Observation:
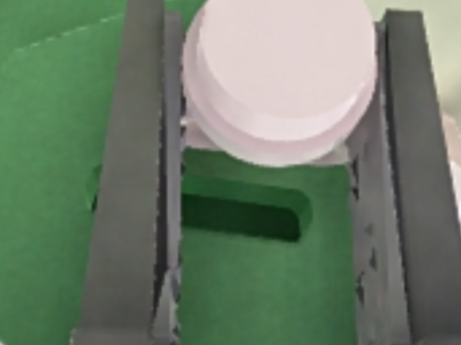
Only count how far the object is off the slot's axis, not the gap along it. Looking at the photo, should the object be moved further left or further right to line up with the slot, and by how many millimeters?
Further left, 7.5 mm
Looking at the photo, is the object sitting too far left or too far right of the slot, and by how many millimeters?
Too far right, 7.5 mm
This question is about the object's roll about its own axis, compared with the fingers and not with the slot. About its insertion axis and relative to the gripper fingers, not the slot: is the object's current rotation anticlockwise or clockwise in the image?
clockwise
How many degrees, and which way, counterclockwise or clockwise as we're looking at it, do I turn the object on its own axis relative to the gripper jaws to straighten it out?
6.8 degrees counterclockwise
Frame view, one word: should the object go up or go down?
down
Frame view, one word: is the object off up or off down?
up
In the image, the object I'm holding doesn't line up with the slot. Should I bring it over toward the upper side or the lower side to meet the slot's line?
lower
